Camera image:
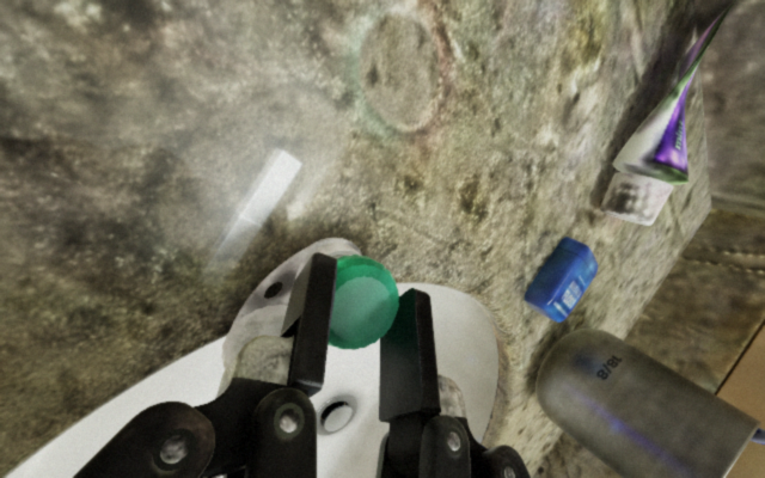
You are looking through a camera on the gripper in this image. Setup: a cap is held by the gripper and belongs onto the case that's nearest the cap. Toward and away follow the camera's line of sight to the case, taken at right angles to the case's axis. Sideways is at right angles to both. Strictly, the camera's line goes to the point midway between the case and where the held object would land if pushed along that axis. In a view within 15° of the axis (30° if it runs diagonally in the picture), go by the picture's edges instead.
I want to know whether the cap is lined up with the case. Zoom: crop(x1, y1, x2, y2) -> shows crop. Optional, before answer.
crop(250, 200, 420, 370)
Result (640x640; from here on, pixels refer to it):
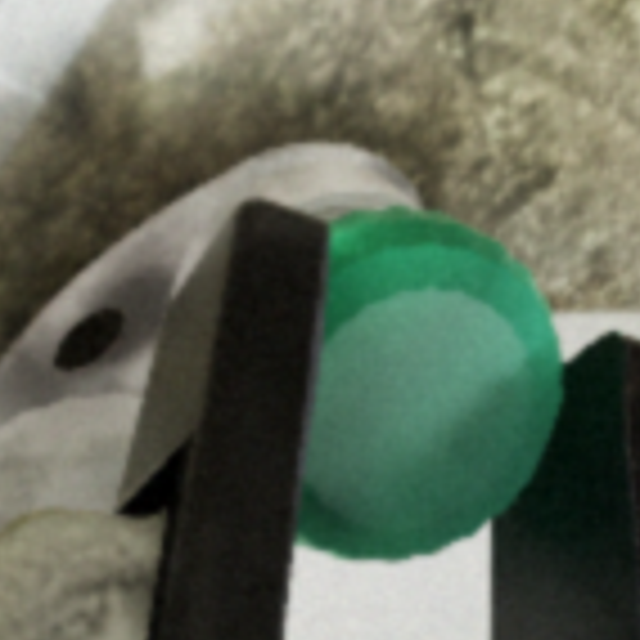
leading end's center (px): [380, 371]
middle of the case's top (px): [334, 319]
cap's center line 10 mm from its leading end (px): [417, 410]
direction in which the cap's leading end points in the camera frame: [-0.40, -0.16, 0.90]
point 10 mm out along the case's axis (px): [379, 370]
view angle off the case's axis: 38 degrees
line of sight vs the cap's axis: 27 degrees
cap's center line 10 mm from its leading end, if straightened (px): [431, 428]
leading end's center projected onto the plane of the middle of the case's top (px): [350, 337]

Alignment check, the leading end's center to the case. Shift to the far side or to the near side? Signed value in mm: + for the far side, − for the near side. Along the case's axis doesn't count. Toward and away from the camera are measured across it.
-3

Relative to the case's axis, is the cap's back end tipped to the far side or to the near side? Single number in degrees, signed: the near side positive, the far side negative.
+14
